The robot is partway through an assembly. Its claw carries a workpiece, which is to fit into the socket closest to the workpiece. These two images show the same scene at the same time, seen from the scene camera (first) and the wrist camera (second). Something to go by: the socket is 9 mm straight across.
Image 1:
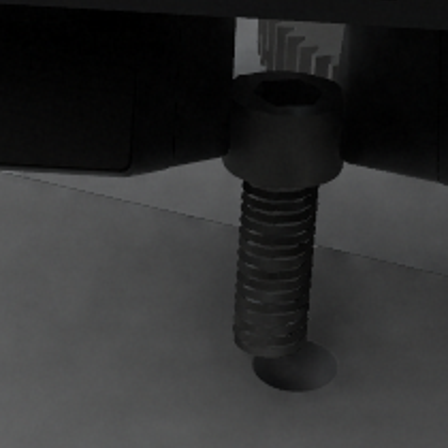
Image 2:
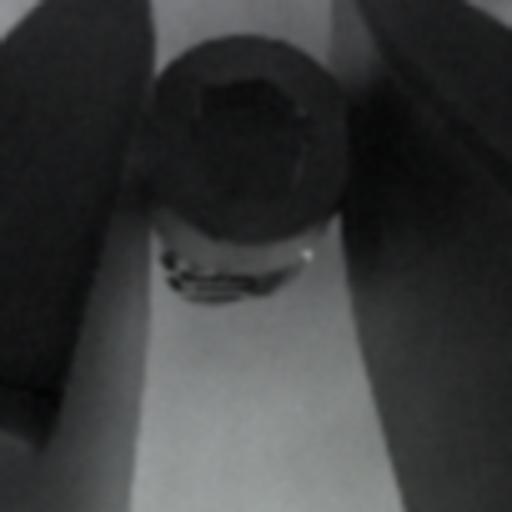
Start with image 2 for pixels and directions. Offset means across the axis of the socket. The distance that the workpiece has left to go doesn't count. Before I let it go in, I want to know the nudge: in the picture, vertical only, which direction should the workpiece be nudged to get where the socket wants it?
Up
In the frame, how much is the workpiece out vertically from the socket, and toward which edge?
1.7 mm, toward the bottom edge
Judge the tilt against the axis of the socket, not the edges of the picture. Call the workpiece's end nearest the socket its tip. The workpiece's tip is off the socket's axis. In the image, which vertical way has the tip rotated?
Down
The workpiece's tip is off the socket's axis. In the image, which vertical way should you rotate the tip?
Up
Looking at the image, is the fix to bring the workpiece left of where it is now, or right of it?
The fix is to bring it right.
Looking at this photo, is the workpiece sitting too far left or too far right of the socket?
It's sitting too far left.
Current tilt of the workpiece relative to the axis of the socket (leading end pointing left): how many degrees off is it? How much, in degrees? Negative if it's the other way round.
+1
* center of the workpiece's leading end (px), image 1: [269, 339]
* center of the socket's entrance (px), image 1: [295, 364]
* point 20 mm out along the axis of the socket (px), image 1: [304, 209]
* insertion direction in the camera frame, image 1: [-0.04, 0.81, 0.58]
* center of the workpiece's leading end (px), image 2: [212, 250]
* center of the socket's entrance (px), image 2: [249, 230]
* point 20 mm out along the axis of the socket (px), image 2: [273, 204]
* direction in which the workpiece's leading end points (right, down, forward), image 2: [0.00, 0.43, 0.90]
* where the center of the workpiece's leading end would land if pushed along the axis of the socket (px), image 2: [208, 254]
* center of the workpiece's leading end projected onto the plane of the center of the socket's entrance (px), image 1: [267, 372]
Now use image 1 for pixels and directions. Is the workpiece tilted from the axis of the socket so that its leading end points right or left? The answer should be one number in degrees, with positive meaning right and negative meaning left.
-1
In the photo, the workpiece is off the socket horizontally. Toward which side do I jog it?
The right side
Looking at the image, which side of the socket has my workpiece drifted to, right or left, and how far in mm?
Left, 3.0 mm
